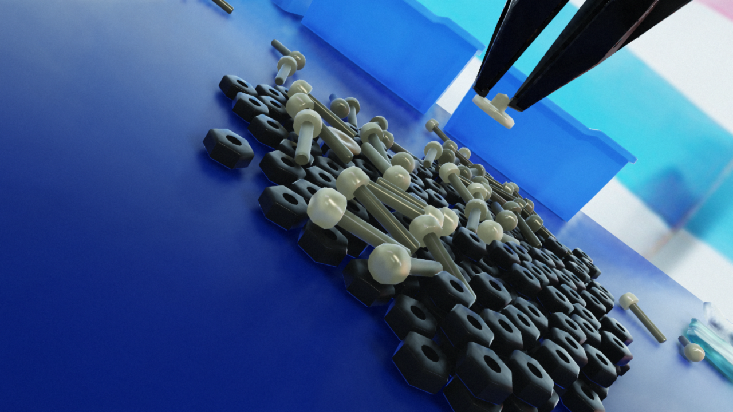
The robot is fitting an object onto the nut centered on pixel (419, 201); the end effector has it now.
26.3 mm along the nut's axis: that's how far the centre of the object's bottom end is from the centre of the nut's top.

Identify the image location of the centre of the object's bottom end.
[490, 114]
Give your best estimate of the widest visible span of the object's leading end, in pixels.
48 px
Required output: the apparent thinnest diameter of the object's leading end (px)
3 px
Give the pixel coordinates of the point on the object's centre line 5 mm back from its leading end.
[504, 97]
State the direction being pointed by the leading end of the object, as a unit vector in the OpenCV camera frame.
[-0.57, 0.75, 0.34]
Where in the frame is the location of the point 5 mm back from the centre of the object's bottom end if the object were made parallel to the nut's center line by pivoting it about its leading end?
[504, 97]
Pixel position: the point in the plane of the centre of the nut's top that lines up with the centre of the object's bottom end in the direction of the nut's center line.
[424, 198]
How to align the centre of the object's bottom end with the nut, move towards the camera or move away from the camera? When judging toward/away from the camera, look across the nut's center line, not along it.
towards
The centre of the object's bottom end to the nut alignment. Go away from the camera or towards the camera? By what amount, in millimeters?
towards, 5.5 mm
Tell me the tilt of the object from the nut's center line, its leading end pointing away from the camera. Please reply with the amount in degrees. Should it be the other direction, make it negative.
1
